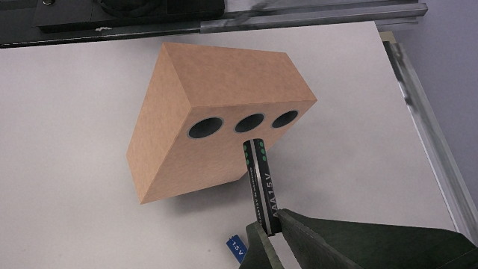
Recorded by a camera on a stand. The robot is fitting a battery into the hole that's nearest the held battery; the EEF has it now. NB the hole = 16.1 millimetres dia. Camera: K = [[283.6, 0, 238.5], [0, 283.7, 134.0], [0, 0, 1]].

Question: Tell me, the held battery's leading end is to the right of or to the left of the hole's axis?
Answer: Left
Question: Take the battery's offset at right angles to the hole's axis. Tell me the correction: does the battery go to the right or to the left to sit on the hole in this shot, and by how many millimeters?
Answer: To the right, 2.6 millimeters
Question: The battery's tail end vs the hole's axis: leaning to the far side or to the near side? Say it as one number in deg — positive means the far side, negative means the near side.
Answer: 3
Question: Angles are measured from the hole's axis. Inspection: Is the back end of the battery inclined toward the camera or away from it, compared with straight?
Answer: The back end is inclined 3° away from the camera.
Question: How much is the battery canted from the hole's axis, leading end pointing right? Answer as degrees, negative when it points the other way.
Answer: 15
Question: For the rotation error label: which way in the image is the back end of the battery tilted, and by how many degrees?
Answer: Left, 15°
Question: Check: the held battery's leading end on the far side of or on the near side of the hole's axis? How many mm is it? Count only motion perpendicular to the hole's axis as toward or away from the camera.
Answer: 1.6 mm to the near side
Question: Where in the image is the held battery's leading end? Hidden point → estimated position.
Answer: x=252, y=141
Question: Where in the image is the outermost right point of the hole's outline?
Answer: x=263, y=116
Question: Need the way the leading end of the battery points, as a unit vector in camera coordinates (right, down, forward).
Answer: [-0.17, -0.93, 0.32]
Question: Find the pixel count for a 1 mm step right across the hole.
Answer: 2.0
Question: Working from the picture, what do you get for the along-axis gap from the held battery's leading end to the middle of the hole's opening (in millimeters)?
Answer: 10.0
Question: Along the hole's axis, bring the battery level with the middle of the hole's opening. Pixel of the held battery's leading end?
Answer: x=244, y=124
